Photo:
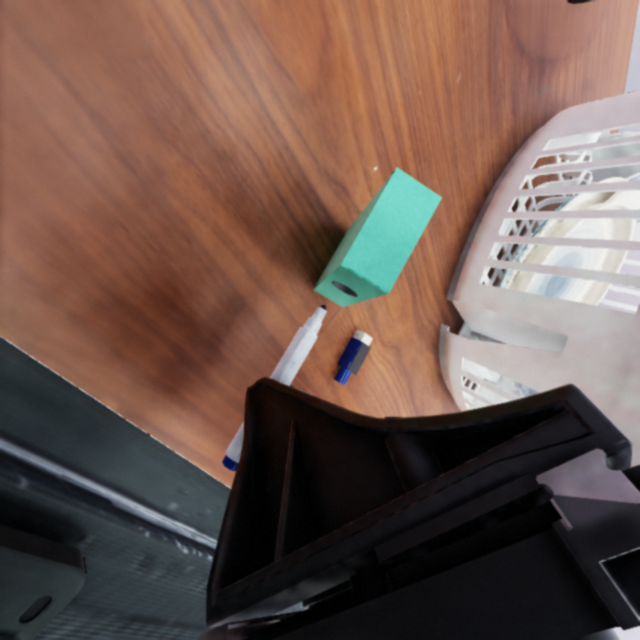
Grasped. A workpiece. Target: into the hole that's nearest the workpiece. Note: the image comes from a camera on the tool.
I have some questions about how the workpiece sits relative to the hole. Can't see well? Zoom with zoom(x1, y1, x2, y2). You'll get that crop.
zoom(270, 260, 410, 400)
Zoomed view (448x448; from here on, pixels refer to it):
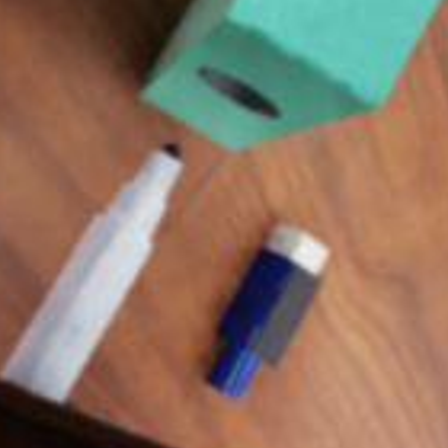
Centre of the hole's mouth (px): (239, 93)
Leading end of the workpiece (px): (175, 144)
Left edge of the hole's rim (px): (202, 72)
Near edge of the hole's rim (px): (244, 85)
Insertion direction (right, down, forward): [0.50, -0.86, 0.10]
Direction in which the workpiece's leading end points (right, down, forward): [0.50, -0.85, 0.16]
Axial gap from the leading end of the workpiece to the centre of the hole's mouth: 10.8 mm
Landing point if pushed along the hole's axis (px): (210, 84)
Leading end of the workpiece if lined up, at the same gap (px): (203, 156)
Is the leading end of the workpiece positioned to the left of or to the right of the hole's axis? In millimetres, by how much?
Left, 4.5 mm
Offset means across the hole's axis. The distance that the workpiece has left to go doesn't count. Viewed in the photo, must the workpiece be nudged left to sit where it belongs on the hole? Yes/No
No
